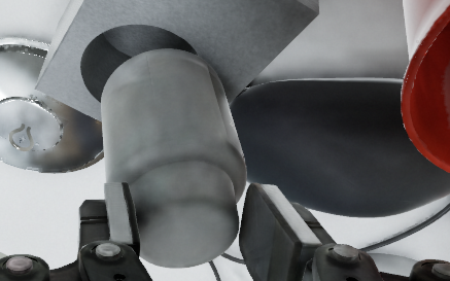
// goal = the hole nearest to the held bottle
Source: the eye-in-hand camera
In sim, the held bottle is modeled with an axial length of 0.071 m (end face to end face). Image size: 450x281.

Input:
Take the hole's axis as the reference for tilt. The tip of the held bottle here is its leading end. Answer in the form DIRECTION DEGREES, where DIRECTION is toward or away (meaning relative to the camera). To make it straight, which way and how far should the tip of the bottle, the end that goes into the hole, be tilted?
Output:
toward 12

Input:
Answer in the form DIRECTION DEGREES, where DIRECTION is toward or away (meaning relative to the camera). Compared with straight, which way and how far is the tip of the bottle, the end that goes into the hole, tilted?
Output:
away 12

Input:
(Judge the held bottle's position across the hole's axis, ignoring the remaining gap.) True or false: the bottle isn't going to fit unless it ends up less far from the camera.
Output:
True

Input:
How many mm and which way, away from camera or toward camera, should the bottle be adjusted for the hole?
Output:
4.6 mm toward the camera.

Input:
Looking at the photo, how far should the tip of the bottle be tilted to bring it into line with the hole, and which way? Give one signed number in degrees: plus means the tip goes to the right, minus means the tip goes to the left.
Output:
11°

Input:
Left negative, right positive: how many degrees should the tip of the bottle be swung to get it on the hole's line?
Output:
11°

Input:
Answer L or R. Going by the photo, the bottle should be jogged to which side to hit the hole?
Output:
L

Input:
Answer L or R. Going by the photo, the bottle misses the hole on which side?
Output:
R

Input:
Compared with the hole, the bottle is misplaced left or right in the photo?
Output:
Right
